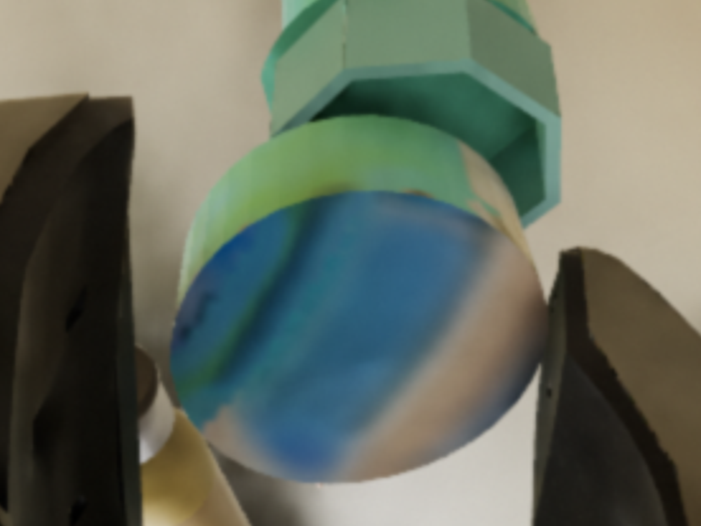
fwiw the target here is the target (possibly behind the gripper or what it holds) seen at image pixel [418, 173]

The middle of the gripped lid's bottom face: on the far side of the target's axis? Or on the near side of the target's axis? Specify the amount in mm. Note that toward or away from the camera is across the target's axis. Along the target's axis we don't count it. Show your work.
Leading end at (350, 265), target at (418, 173)
Gap along the axis ≈ 6.1 mm
Pushed straight on, it lands at (351, 216)
Its miss has a component of 41.9 px to the far side
Scale that way ≈ 7.26 px/mm
Offset = 41.9 / 7.26 = 5.8 mm
=> Far side, 5.8 mm
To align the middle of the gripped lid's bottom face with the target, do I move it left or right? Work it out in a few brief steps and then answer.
Leading end at (350, 265), target at (418, 173)
Gap along the axis ≈ 6.1 mm
Pushed straight on, it lands at (351, 216)
Its miss has a component of 67.4 px left
Scale that way ≈ 10.64 px/mm
Offset = 67.4 / 10.64 = 6.3 mm
=> Right
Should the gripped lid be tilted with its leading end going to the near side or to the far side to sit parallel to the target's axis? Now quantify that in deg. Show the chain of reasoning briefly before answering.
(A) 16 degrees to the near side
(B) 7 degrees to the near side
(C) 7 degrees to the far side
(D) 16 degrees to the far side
If it were straight, the gripped lid would be seen about 50° from end-on
It's seen about 34° from end-on
Its tail end leans 50 - 34 = 16° to the near side, so its leading end points to the far side
=> A
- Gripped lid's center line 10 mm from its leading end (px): (350, 331)
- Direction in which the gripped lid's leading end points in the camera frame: [-0.01, -0.52, 0.86]
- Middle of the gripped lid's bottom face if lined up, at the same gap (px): (419, 222)
